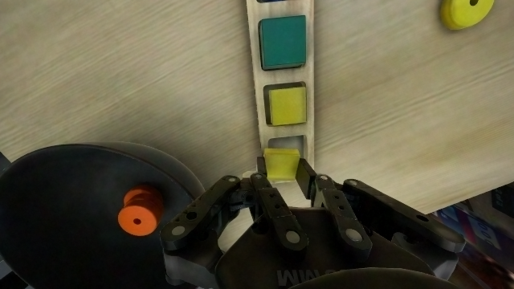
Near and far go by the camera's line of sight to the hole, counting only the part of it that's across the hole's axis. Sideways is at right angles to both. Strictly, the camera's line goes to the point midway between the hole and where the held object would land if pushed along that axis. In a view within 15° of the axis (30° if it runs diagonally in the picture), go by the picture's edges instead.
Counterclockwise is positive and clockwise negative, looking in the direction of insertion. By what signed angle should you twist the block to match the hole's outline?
+9°
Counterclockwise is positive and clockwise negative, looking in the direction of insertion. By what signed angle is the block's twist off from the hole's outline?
-9°
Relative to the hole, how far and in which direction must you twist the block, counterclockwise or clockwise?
Twist it 9° counterclockwise.
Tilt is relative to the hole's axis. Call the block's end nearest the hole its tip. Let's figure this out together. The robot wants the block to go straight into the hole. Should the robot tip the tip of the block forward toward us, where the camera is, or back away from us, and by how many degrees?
Back away from us, 13 degrees.
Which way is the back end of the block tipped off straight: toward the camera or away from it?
The back end is tipped away from the camera.
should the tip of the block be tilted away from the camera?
yes
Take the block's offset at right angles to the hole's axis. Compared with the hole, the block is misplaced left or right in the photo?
Left
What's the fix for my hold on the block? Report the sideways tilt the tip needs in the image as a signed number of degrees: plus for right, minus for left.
-7°
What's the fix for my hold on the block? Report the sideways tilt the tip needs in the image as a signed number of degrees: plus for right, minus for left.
-7°
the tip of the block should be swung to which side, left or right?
left
